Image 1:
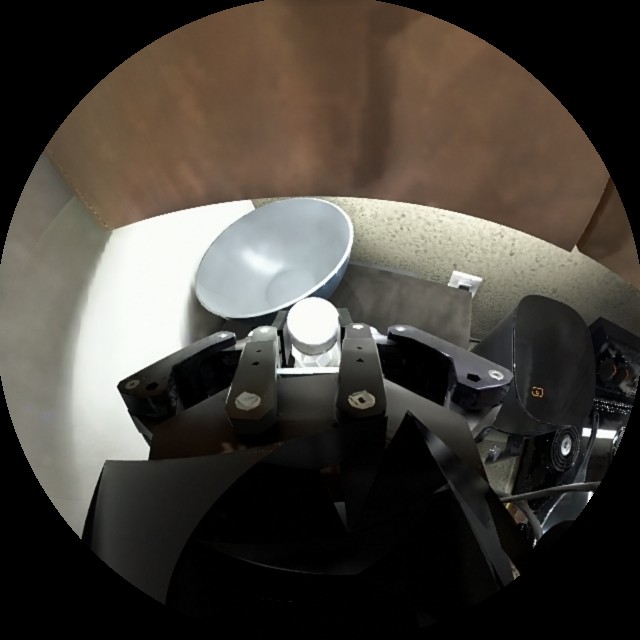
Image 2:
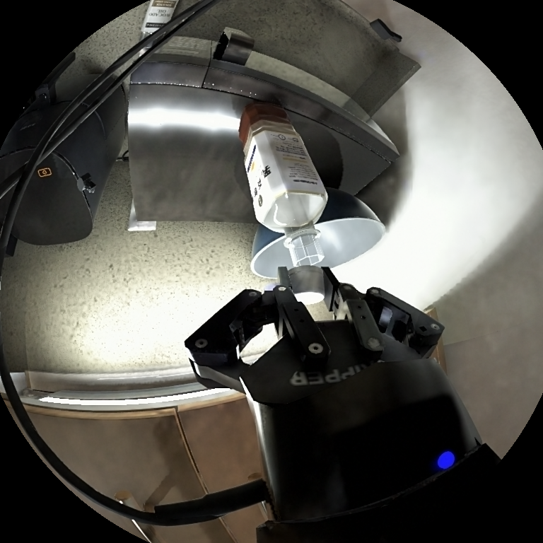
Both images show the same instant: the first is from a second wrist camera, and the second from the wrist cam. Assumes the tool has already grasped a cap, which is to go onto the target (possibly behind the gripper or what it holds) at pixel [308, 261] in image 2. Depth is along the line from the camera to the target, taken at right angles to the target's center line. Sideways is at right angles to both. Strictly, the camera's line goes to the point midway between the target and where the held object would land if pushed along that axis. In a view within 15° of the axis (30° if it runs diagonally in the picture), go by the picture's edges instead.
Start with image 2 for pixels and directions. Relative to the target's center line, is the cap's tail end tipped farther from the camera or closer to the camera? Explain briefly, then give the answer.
If it were straight, the cap would be seen about 76° from end-on
It's seen about 64° from end-on
Its tail end leans 76 - 64 = 12° closer to the camera, so its leading end points farther from the camera
So: Closer

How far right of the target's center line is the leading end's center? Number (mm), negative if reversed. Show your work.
Leading end at (304,274), target at (308,261)
Gap along the axis ≈ 8.4 mm
Pushed straight on, it lands at (301,264)
Its miss has a component of 7.9 px left
Scale that way ≈ 1.2 px/mm
Offset = 7.9 / 1.2 = 6.6 mm
So: -6.6

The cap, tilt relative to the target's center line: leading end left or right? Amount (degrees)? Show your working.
Leading end at (304,274)
20 mm back along its center line: (306,296)
If it were straight, that would be at (310,297)
The difference has a component of 3.7 px left
At about 1.25 px/mm, that's 3.7 / 1.25 = 3.0 mm
Its tail end leans asin(3.0 / 20) = 9° that way, so its leading end points right
So: 9 deg right

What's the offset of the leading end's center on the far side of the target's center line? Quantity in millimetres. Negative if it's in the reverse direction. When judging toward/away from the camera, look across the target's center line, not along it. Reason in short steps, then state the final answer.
Image 2: leading end at (304,274), target at (308,261)
Image 1: leading end at (314,332), target at (309,345)
Let g be the gap along the axis, d the offset away from image 2's camera, and s the offset to the right in image 2
s ≈ -6.6 mm
In image 2 it looks 8.9 mm out along the axis: 0.96 g + 0.29 d + 0.01 s = 8.9
In image 1 it looks 5.1 mm out along the axis: 0.47 g + 0.86 d + 0.22 s = 5.1
Solving: g = 8.4 mm, d = 3.0 mm
So: +3.0

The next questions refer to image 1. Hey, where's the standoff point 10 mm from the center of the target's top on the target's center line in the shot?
(305,339)

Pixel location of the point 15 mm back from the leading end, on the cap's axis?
(313,325)

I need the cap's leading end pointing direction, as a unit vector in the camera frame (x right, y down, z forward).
[0.01, 0.36, 0.93]

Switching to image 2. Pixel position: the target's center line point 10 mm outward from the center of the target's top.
(312,272)

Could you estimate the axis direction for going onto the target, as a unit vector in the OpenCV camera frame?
[-0.21, -0.93, 0.29]

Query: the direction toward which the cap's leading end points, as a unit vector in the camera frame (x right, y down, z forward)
[-0.01, -0.89, 0.45]

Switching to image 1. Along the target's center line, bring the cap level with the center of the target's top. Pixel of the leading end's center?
(316,338)

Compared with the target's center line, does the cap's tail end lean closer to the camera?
Yes

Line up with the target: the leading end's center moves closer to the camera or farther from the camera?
Closer

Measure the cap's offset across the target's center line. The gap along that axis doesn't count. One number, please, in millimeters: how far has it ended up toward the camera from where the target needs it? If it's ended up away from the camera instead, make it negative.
-1.7 mm
